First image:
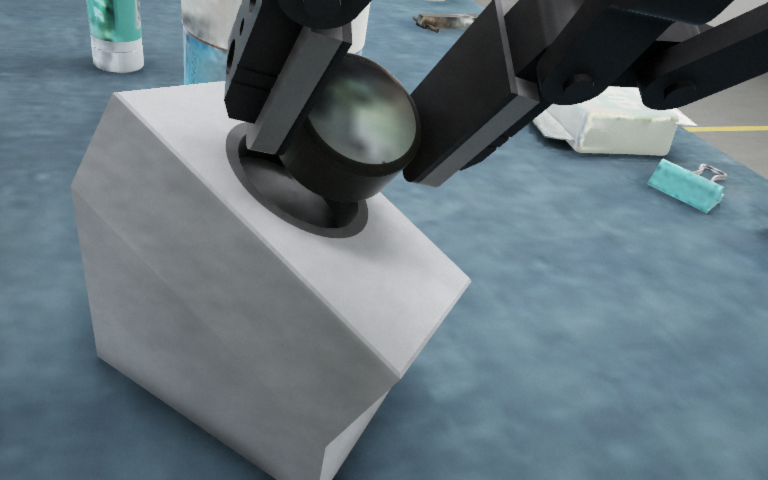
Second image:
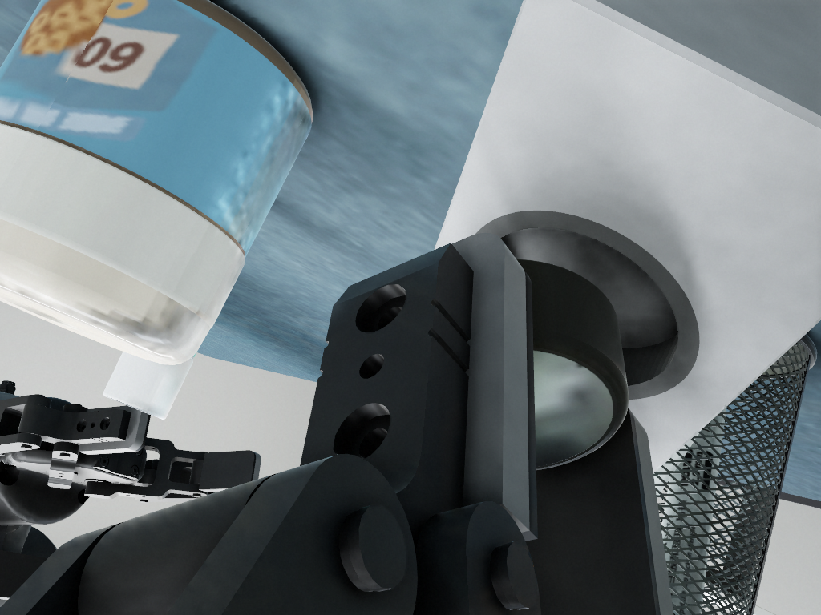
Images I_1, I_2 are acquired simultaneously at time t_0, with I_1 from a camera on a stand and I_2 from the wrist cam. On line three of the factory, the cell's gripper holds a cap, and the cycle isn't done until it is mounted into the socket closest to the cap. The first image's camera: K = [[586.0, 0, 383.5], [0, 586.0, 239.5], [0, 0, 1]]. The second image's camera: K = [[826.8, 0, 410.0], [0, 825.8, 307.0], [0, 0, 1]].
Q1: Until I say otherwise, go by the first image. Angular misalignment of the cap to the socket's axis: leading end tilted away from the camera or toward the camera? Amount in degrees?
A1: Away, 26°
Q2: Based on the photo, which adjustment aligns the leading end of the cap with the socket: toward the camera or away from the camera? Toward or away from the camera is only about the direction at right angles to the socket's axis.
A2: Toward
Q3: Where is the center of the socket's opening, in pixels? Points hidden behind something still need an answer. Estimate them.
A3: (301, 177)
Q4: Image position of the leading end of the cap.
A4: (335, 144)
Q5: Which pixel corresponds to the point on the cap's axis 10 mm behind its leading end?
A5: (354, 121)
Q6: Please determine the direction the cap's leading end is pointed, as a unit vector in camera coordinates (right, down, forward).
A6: [-0.48, 0.35, 0.81]
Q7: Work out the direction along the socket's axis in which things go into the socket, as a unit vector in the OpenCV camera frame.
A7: [-0.58, 0.65, 0.49]
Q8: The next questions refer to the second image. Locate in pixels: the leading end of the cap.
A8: (509, 331)
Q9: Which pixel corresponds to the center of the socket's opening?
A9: (572, 312)
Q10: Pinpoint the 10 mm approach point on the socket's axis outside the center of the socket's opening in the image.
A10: (545, 359)
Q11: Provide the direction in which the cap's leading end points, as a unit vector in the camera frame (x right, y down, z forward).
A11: [0.06, -0.70, 0.71]
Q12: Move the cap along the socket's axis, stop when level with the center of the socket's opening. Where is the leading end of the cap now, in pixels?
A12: (534, 291)
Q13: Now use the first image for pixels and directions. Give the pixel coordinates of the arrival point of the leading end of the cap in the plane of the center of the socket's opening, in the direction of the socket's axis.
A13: (314, 171)
